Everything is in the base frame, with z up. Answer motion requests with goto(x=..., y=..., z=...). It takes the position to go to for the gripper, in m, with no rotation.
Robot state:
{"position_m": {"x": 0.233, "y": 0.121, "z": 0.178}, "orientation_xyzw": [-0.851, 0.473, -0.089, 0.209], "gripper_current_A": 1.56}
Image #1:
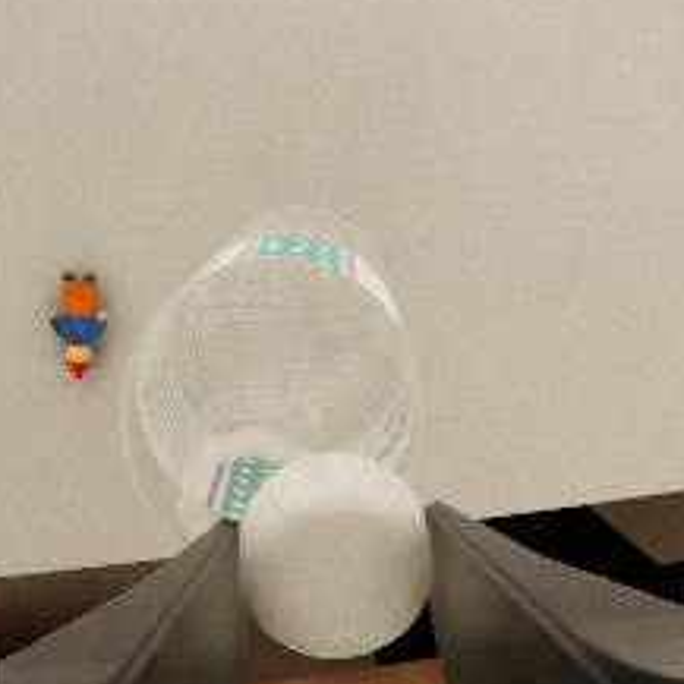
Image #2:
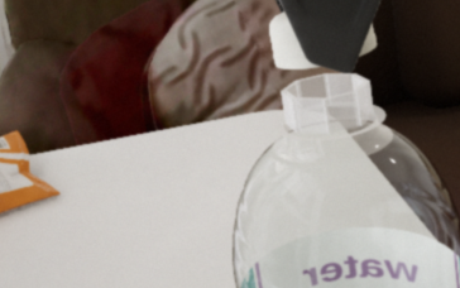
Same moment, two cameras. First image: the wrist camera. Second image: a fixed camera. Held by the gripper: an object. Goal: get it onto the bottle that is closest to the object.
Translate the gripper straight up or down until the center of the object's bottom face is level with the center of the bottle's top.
goto(x=0.233, y=0.121, z=0.173)
